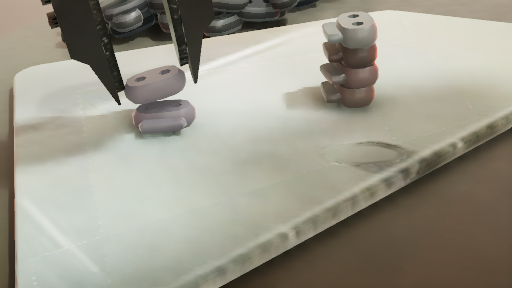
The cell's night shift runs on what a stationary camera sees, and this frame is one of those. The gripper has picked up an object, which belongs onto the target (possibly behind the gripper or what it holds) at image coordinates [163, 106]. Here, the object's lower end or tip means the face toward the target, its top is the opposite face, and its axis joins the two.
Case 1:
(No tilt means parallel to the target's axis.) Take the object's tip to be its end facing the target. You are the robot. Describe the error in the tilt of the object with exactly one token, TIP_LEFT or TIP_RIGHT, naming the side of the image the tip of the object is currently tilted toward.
TIP_RIGHT
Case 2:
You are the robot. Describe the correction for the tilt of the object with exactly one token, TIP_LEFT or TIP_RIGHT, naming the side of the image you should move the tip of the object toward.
TIP_LEFT
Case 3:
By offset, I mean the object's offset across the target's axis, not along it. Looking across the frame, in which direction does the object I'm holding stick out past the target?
To the left.
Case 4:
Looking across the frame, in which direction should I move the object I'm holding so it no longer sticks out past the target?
To the right.
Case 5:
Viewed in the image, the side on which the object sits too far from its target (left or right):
Left
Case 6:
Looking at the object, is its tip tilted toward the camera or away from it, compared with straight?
away
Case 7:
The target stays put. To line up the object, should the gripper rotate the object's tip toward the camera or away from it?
Rotate the tip 3.1° toward the camera.
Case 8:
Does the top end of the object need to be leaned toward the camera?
No
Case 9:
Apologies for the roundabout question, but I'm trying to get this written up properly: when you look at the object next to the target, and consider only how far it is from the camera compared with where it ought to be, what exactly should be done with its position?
Move it closer to the camera
